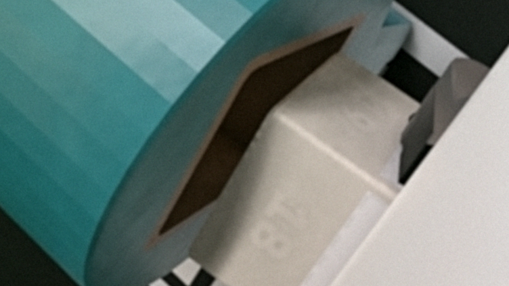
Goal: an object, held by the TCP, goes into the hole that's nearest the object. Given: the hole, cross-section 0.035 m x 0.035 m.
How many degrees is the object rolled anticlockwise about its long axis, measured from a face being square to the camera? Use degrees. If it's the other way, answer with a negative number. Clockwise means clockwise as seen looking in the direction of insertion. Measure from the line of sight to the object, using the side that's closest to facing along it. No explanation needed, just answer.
32
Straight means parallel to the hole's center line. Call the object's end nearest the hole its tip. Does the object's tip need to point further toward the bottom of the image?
No
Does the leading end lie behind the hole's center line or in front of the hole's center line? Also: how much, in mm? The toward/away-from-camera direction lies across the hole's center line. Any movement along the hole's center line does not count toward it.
In front, 2.8 mm
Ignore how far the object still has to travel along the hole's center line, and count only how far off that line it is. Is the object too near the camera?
Yes
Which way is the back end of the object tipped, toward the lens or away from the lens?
Away from the lens
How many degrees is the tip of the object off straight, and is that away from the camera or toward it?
6°, toward the camera
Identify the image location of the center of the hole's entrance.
[259, 127]
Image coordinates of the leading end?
[264, 147]
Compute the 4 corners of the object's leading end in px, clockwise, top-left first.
[270, 108], [339, 48], [260, 176], [183, 256]
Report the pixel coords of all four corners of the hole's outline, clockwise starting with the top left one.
[249, 70], [357, 23], [266, 167], [154, 240]
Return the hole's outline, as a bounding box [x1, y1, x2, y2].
[154, 23, 357, 240]
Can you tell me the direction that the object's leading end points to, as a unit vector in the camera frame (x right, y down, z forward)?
[-0.81, -0.57, 0.15]
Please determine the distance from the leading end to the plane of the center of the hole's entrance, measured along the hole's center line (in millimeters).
3.5 mm
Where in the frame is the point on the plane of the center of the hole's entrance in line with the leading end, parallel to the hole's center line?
[248, 134]
